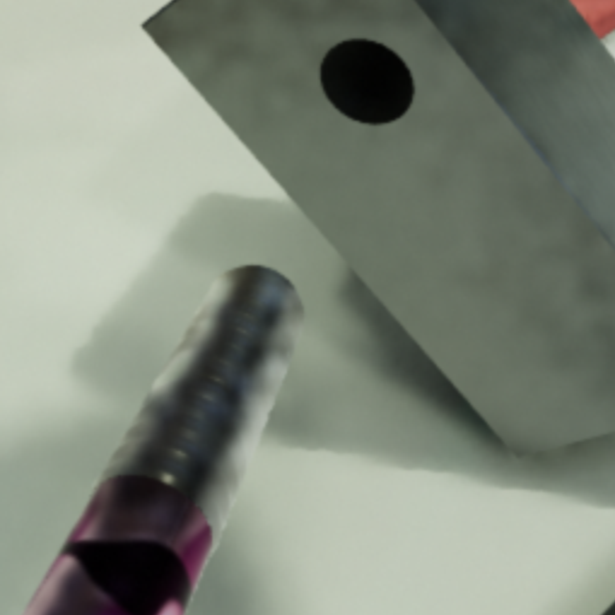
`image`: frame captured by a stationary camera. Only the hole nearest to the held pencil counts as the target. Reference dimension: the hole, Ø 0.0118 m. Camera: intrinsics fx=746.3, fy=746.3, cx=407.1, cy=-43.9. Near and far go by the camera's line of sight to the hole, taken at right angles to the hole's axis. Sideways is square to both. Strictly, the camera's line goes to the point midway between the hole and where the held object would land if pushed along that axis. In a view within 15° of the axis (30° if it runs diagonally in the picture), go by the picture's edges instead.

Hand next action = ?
Tilt the held pencil's back end 2° left and 8° farther from the camera, pivoting on its leading end. Shift the held pencil 2 mm left. Then push it straight in.

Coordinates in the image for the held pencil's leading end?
(260, 300)

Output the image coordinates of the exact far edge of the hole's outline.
(347, 116)

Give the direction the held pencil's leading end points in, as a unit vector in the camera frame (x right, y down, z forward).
[0.17, -0.28, 0.94]

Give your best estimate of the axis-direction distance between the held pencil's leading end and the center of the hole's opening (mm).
32

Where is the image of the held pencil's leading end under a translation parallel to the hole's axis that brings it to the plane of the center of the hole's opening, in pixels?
(375, 95)
